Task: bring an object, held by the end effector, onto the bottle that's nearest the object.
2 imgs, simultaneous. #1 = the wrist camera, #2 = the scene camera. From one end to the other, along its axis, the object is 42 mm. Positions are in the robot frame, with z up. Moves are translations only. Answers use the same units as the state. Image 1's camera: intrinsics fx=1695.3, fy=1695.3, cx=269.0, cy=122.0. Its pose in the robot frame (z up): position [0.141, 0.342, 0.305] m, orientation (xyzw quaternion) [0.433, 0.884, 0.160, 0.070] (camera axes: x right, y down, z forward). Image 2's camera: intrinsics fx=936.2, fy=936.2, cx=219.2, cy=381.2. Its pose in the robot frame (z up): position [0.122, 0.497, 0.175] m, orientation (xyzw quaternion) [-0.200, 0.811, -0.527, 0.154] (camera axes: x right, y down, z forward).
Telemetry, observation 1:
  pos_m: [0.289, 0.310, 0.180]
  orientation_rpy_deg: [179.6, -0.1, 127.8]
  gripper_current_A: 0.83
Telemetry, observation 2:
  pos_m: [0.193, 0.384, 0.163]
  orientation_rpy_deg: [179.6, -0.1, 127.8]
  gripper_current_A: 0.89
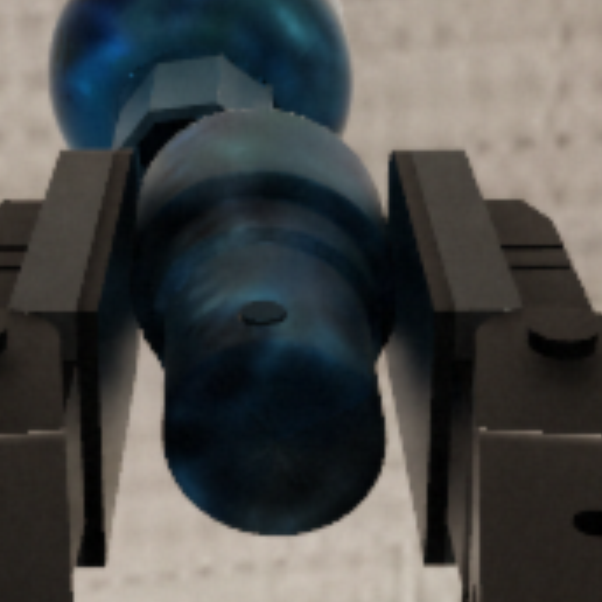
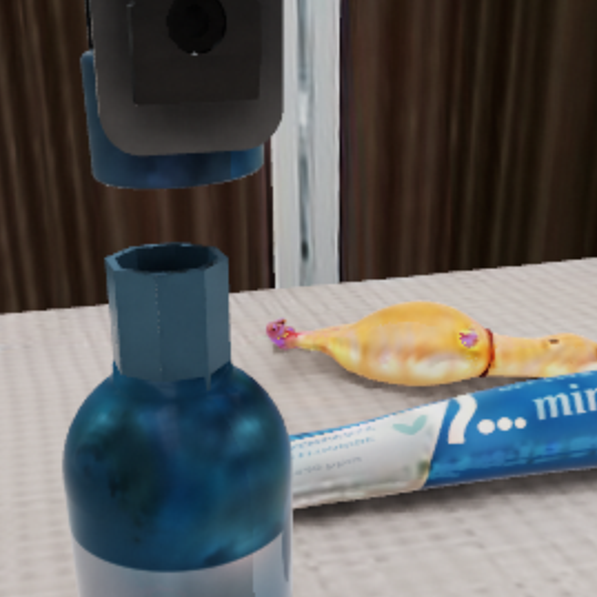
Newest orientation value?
[179.6, -0.1, 127.8]
